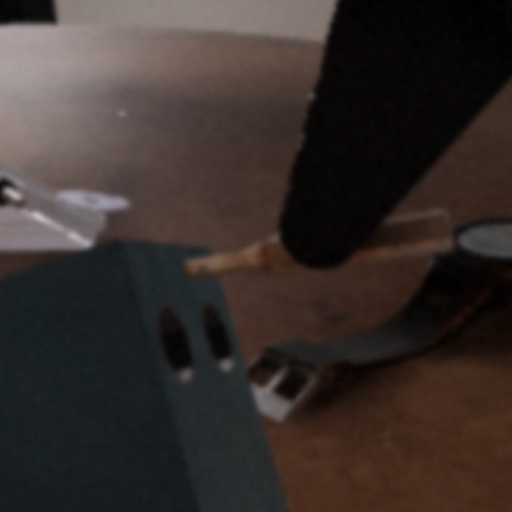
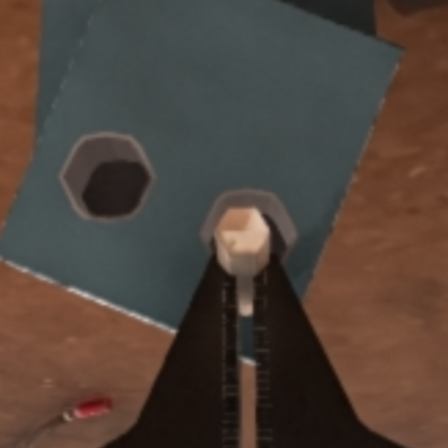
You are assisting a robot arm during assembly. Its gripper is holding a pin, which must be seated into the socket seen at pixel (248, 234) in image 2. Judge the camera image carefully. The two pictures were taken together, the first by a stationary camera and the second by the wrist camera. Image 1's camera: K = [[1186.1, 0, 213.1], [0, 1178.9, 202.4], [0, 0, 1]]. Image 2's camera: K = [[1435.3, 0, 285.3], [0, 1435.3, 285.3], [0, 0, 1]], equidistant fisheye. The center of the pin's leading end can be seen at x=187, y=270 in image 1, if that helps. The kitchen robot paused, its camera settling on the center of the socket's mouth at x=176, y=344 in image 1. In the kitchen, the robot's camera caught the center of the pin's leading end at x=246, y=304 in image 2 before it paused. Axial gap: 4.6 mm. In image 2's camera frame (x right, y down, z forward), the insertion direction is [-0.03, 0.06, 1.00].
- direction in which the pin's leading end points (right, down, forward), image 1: [-0.96, 0.17, 0.20]
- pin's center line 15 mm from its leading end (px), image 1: x=321, y=249
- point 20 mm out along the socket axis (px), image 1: x=344, y=291

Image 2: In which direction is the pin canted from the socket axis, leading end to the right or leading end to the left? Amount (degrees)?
right, 1 deg
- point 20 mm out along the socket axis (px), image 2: x=249, y=213

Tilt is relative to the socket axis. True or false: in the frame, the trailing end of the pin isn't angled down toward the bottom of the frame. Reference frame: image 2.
True

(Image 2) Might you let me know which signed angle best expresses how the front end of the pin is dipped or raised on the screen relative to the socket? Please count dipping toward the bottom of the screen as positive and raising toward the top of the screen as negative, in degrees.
+10°
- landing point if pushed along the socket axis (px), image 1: x=150, y=283
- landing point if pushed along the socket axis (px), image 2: x=246, y=306
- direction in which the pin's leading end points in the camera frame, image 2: [-0.02, 0.22, 0.97]

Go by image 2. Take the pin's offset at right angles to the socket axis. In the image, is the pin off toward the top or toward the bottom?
Bottom

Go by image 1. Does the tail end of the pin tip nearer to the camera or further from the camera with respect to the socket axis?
further
